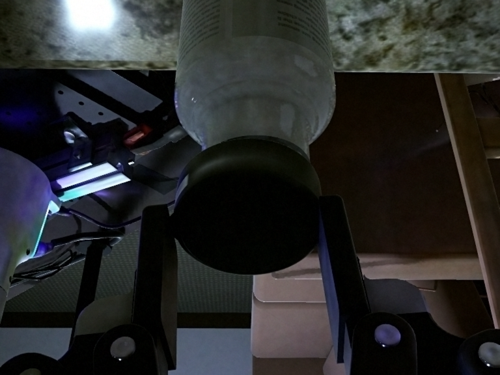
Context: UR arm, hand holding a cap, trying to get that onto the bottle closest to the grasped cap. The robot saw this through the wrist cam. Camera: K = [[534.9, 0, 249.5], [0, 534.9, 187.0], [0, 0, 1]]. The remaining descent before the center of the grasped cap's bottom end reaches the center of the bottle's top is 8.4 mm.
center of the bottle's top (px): (255, 168)
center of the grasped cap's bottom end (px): (248, 193)
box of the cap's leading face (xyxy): [176, 137, 320, 240]
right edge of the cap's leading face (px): (320, 193)
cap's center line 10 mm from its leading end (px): (249, 219)
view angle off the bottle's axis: 56°
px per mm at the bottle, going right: 3.5
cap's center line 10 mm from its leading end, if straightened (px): (248, 225)
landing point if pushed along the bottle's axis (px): (248, 168)

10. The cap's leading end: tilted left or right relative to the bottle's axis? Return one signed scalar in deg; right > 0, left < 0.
-1

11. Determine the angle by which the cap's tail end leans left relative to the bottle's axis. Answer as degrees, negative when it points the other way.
-1

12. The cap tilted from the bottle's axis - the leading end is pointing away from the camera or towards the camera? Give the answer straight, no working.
away

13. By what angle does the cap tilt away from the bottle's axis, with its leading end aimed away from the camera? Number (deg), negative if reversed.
14
